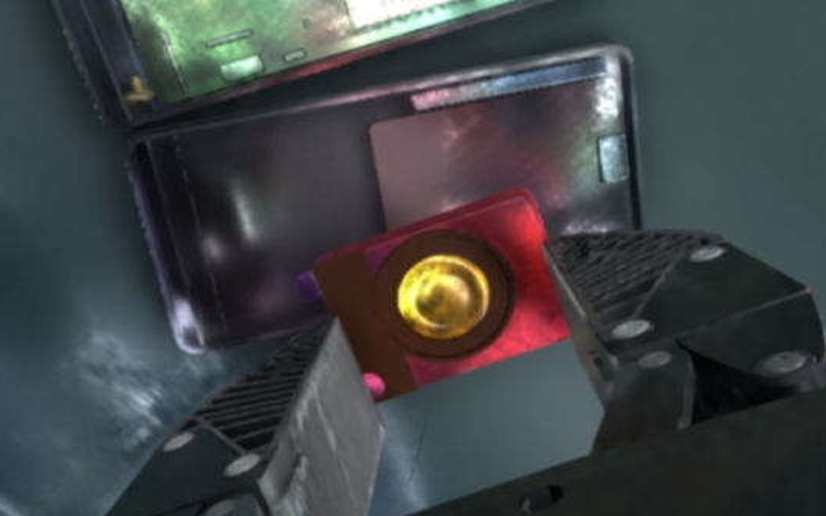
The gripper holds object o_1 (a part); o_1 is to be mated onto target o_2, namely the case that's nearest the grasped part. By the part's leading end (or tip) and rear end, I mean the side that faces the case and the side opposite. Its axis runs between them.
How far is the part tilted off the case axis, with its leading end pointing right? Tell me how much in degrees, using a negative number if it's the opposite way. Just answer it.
9.4

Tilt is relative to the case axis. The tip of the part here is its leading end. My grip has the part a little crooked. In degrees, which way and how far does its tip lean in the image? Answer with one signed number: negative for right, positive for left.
-9.4°

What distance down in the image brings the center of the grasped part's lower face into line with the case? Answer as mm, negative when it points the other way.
-15.8

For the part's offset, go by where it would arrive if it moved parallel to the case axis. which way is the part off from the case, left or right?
right

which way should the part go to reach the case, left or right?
left

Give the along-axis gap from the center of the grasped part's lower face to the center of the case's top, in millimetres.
16.2 mm

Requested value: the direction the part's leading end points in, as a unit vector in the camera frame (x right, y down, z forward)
[-0.02, -0.30, 0.95]

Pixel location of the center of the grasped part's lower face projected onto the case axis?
x=417, y=219

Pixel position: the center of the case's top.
x=404, y=201

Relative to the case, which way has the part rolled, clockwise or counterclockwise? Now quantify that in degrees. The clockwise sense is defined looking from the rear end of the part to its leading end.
counterclockwise, 10.0°

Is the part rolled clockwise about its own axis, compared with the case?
no

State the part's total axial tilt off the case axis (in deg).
9.4°

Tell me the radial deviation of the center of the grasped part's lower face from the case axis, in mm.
16.9 mm
